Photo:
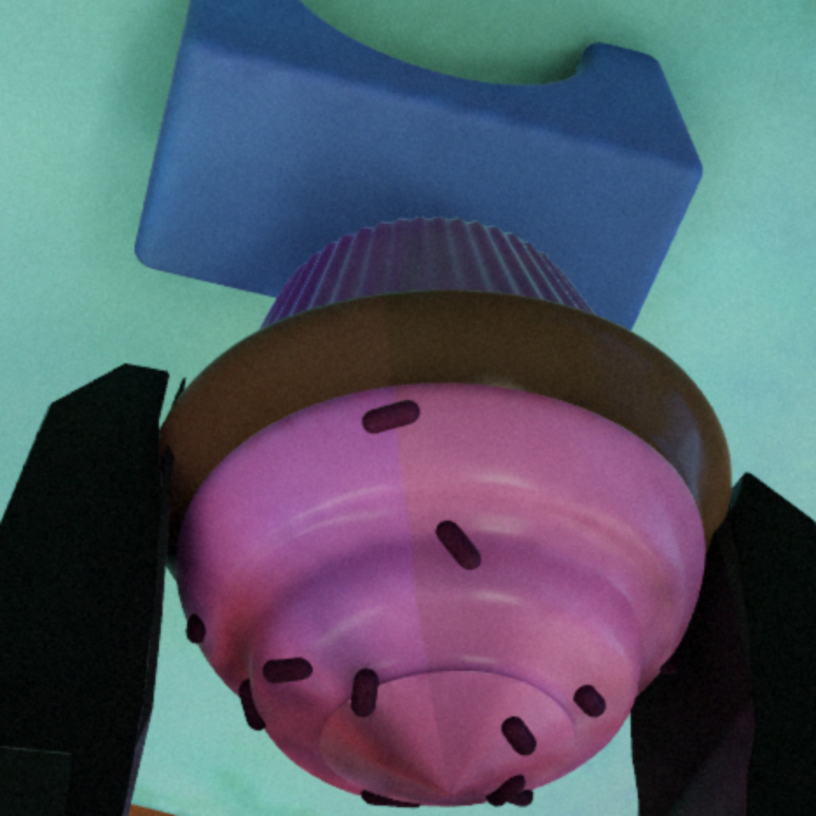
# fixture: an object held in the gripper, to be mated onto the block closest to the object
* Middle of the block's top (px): x=416, y=224
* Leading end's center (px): x=425, y=325
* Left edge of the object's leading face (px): x=271, y=332
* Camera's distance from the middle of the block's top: 16.8 cm
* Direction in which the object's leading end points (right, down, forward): [0.01, -0.65, 0.76]
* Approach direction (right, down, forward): [0.02, -0.53, 0.85]
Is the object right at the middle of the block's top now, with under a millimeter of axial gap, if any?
No
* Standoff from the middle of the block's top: 1.87 cm
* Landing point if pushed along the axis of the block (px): x=419, y=226
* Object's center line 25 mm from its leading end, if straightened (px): x=433, y=494
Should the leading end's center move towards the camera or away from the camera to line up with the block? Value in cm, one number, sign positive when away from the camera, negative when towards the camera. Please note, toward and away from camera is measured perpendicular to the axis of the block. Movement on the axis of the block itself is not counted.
-0.03
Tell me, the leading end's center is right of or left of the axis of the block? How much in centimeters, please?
0.04 cm right
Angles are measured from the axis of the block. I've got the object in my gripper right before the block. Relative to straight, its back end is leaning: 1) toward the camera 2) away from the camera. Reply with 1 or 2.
2
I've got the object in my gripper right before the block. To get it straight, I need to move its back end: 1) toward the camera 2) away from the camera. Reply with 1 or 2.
1
